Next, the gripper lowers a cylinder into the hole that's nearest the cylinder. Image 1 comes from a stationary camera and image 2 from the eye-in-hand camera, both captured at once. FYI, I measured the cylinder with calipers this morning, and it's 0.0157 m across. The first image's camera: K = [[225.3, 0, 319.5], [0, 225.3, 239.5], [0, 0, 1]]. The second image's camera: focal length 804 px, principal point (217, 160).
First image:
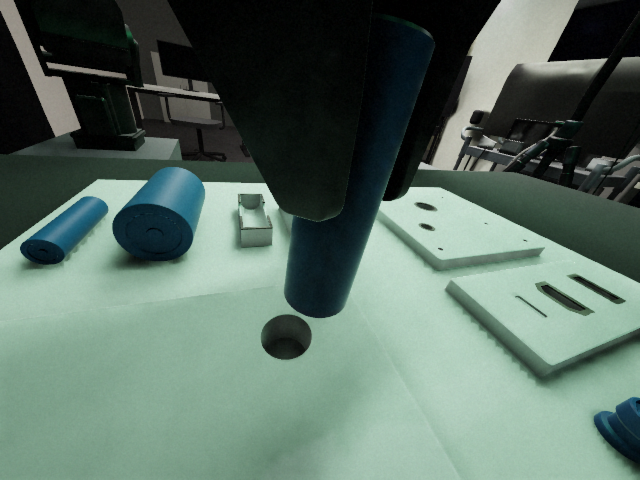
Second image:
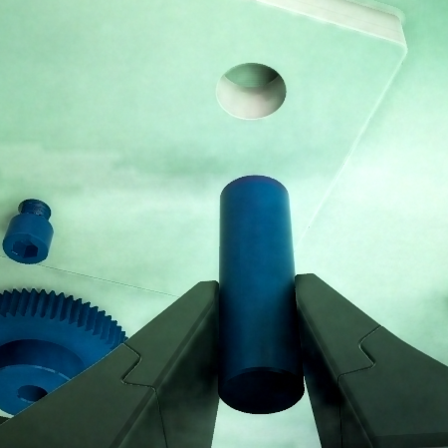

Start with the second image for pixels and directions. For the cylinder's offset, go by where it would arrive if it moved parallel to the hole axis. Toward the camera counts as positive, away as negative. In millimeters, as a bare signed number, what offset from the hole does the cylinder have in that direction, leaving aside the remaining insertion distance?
-9.4
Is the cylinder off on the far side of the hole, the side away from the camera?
Yes
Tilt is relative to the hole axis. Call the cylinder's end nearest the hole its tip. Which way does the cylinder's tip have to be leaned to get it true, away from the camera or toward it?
Away
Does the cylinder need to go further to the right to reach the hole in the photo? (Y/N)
N
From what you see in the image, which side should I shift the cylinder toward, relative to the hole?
The left
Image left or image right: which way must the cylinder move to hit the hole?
Image left
